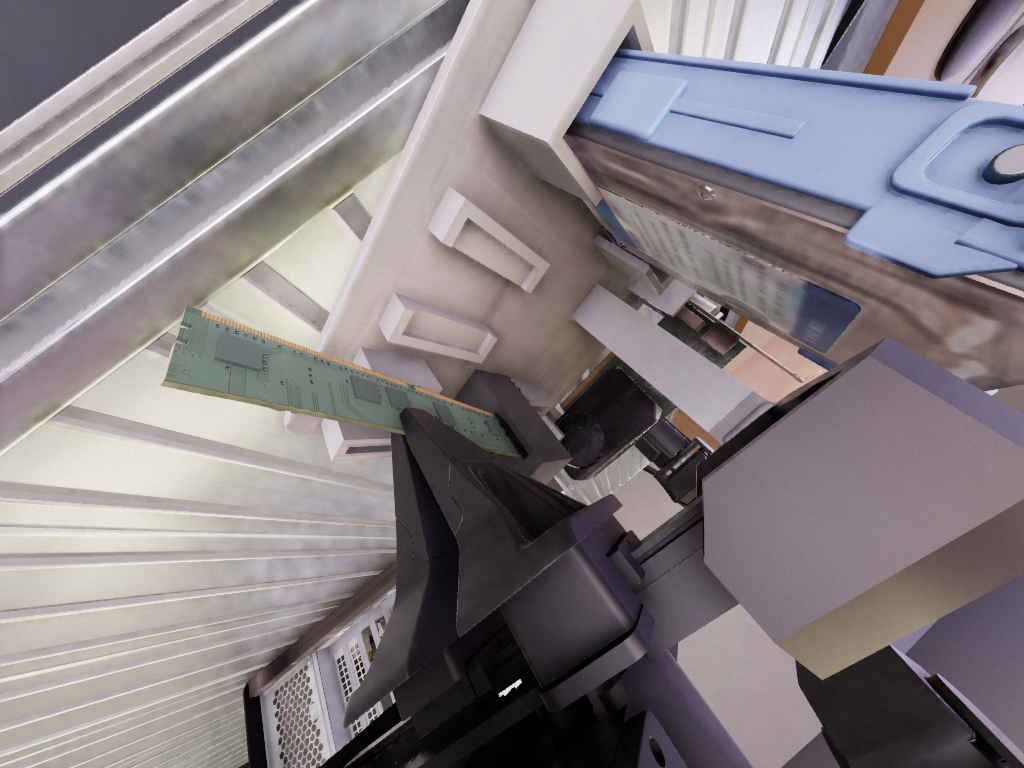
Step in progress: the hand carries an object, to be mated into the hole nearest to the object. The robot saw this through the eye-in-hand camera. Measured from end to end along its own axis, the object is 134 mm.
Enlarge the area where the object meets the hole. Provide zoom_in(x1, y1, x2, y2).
zoom_in(240, 280, 570, 610)
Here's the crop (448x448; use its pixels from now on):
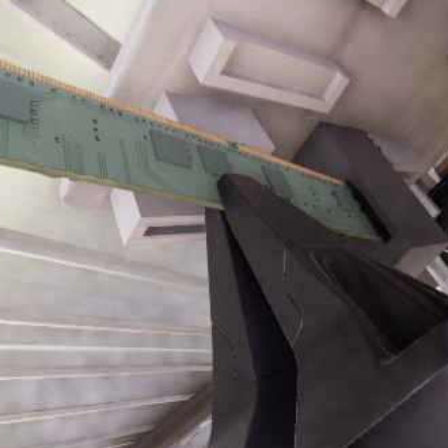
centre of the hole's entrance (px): [365, 209]
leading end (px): [362, 210]
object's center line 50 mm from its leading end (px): [272, 184]
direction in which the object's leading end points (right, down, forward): [0.57, 0.29, 0.77]
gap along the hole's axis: 2.2 mm
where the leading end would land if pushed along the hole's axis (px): [365, 210]
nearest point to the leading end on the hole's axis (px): [362, 209]
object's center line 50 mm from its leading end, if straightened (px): [264, 212]
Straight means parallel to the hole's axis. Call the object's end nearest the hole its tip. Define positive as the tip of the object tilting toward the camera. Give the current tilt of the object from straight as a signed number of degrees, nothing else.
-3
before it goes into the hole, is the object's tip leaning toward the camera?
no
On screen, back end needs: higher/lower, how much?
Lower, 10°
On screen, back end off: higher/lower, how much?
Higher, 10°
